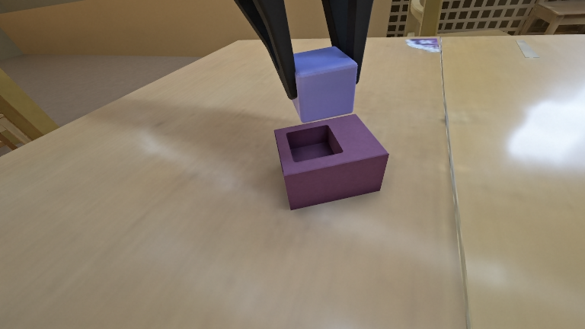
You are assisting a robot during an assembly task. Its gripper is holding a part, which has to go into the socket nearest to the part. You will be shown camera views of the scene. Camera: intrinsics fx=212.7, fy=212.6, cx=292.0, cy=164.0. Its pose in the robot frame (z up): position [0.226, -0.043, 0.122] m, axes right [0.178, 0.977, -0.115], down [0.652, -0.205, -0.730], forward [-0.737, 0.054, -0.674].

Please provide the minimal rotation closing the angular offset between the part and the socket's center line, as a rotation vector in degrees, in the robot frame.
[0, -1, 0]

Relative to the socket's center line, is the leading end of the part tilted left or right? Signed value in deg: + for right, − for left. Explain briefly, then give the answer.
Leading end at [319, 106]
20 mm back along its center line: [318, 70]
If it were straight, that would be at [318, 70]
The difference has a component of 0.2 px right
At about 1.97 px/mm, that's 0.2 / 1.97 = 0.1 mm
Its tail end leans asin(0.1 / 20) = 0° that way
Answer: 0

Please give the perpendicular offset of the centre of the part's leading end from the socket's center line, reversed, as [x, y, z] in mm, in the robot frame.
[-3.7, -4.9, 0.0]

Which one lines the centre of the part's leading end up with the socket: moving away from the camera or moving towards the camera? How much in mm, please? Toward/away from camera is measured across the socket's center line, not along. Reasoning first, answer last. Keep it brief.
Leading end at [319, 106], socket at [312, 141]
Gap along the axis ≈ 27.2 mm
Pushed straight in, it lands at [320, 143]
Its miss has a component of 2.3 px towards the camera
Scale that way ≈ 0.91 px/mm
Offset = 2.3 / 0.91 = 2.5 mm
Answer: 2.5 mm away

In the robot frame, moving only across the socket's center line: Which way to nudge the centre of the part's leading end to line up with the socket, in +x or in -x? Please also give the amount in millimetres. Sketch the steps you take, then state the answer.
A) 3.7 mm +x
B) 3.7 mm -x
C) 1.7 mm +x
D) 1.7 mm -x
Move right ≈ -5.6 mm, along [0.23, 0.97, 0.00]
Move away from the camera ≈ 2.5 mm, along [-0.97, 0.23, 0.00]
x: -5.6 × 0.23 + 2.5 × -0.97 = -3.7 mm
Answer: B

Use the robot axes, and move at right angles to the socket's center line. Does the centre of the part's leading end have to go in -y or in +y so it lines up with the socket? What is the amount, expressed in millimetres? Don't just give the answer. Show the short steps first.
Move right ≈ -5.6 mm, along [0.23, 0.97, 0.00]
Move away from the camera ≈ 2.5 mm, along [-0.97, 0.23, 0.00]
y: -5.6 × 0.97 + 2.5 × 0.23 = -4.9 mm
Answer: 4.9 mm -y

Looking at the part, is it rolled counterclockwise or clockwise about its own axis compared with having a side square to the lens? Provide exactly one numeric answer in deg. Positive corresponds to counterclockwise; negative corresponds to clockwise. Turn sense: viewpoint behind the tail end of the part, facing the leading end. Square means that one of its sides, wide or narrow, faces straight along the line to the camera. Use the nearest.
16

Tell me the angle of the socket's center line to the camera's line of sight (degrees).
53
